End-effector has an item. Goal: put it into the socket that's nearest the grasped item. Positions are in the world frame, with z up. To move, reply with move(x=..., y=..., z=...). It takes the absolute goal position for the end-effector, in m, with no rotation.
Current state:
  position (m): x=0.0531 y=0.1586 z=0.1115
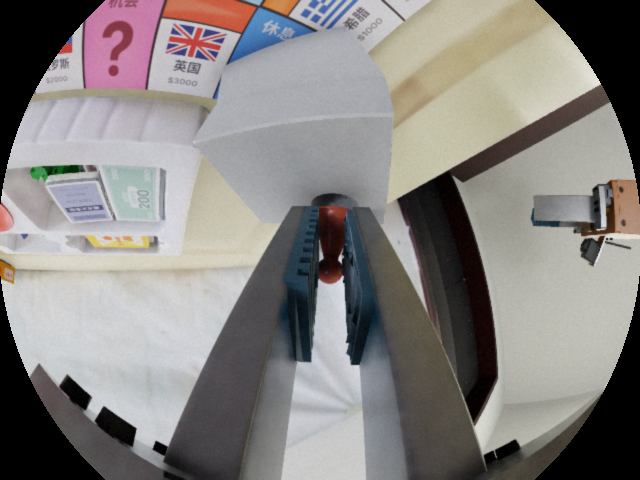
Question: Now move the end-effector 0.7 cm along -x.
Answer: move(x=0.0461, y=0.1586, z=0.1115)
